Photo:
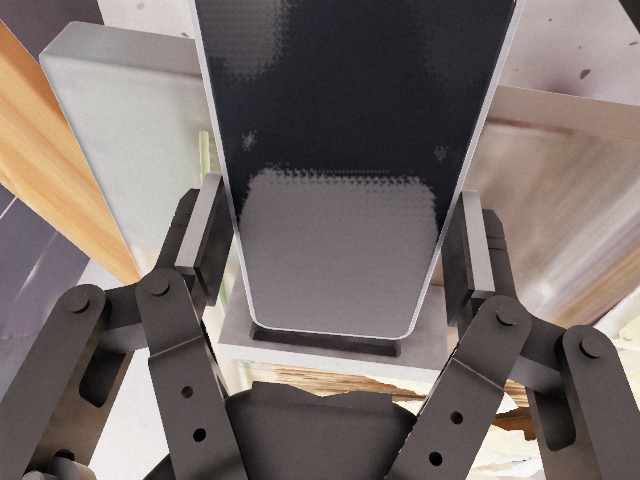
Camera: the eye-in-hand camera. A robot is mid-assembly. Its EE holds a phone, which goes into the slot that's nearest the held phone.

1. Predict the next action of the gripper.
Swing the phone's tail end 5 deg nearer to the camera, pivoting on its leading end. Move the phone 0.20 cm to the left. Then guide it straight in.
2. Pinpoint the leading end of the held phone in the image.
(330, 327)
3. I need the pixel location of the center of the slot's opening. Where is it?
(325, 338)
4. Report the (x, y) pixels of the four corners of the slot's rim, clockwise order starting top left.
(252, 319), (400, 337), (400, 358), (248, 339)
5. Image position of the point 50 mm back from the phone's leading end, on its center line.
(335, 256)
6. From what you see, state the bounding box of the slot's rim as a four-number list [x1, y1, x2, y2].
[248, 319, 400, 358]
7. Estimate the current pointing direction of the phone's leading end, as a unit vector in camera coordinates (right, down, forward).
[-0.02, 0.66, 0.75]
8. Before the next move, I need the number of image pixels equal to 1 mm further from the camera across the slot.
2.0
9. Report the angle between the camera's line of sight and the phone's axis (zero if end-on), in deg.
30 deg
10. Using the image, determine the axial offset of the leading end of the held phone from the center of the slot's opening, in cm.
1.34 cm
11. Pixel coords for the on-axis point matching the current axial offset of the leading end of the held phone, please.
(326, 325)
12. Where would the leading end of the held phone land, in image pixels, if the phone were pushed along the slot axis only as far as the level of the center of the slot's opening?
(329, 339)
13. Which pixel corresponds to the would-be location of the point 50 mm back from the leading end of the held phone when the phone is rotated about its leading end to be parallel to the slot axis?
(338, 266)
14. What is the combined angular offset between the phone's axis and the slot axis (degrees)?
5 deg
